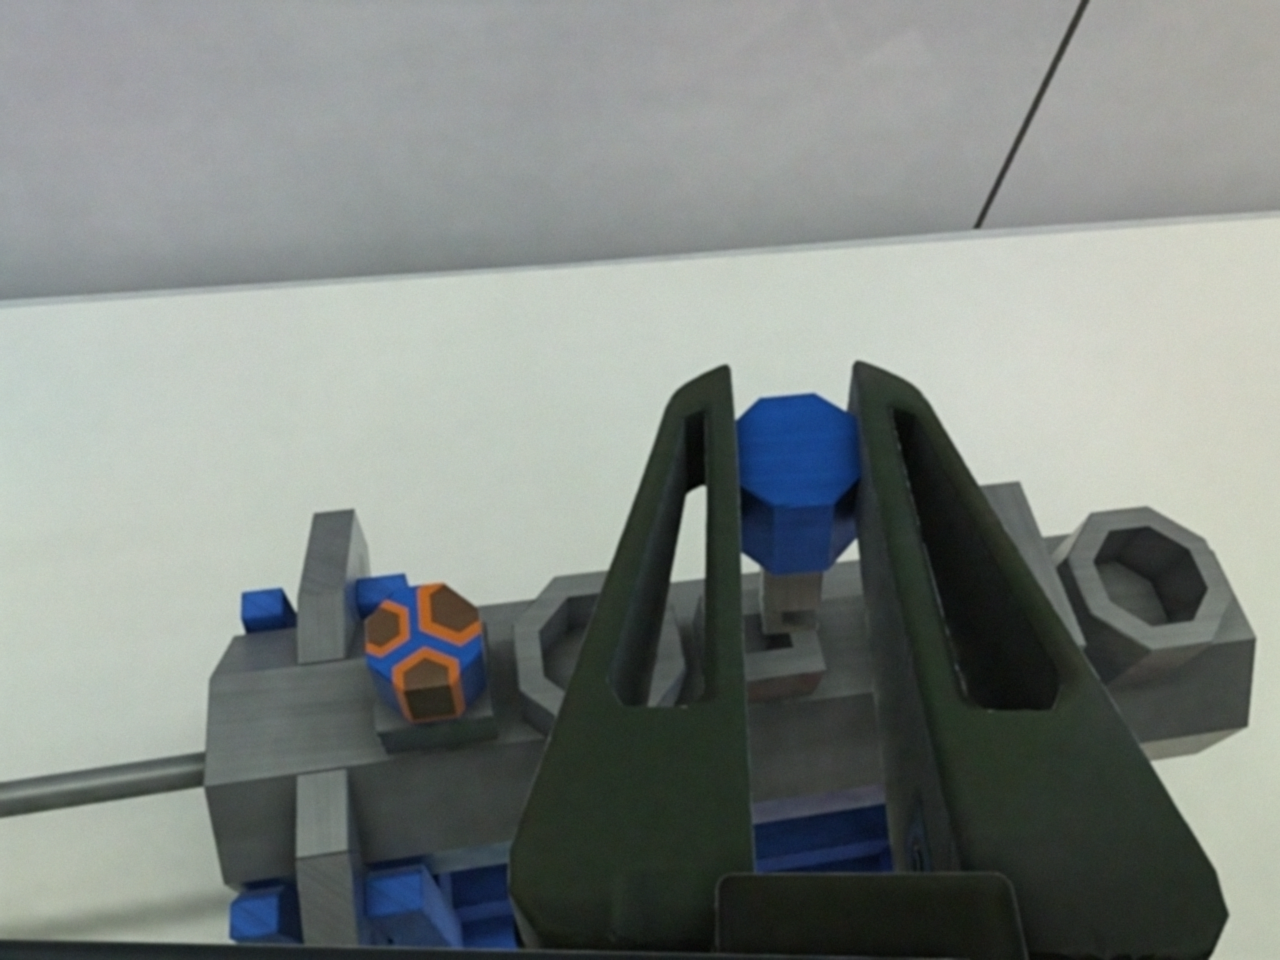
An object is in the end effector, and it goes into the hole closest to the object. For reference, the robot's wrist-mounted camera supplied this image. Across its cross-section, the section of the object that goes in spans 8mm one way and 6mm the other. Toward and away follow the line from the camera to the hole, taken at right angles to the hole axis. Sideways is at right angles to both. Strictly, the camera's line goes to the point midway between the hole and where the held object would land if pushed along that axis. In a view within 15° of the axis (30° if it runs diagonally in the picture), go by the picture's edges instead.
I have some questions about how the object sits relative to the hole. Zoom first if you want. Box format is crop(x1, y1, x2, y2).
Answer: crop(680, 510, 920, 750)
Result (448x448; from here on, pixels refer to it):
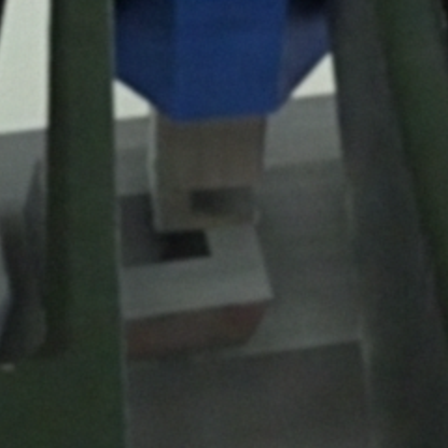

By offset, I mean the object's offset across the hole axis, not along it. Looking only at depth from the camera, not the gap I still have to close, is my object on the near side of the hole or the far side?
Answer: It's on the near side.

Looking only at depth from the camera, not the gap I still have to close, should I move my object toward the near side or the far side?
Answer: Toward the far side.

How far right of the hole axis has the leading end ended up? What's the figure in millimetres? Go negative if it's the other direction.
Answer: 2.5

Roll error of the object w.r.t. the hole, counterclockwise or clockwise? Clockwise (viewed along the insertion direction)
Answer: clockwise

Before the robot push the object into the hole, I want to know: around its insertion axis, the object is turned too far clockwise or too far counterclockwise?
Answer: Too far clockwise

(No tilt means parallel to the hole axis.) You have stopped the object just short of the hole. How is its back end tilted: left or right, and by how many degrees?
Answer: Left, 10°

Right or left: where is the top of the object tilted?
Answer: left

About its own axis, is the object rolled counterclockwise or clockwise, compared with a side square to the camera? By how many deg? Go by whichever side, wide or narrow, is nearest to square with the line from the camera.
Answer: counterclockwise, 9°

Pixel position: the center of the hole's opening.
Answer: (154, 227)

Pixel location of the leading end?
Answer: (202, 196)

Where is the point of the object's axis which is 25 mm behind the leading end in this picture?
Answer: (209, 29)

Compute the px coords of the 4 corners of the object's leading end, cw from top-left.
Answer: (148, 167), (247, 158), (258, 226), (156, 234)

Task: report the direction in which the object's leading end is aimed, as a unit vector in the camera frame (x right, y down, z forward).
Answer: [0.10, 0.57, 0.82]

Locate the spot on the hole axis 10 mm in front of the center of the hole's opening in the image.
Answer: (174, 181)

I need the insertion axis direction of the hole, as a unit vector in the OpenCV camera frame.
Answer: [-0.06, 0.51, 0.86]

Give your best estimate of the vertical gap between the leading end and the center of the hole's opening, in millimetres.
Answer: 14.3 mm

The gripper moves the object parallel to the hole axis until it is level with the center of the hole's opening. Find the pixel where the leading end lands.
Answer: (171, 262)

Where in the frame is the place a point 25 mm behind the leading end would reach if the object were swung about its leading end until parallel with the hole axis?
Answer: (271, 51)

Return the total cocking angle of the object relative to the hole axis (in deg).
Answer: 10°
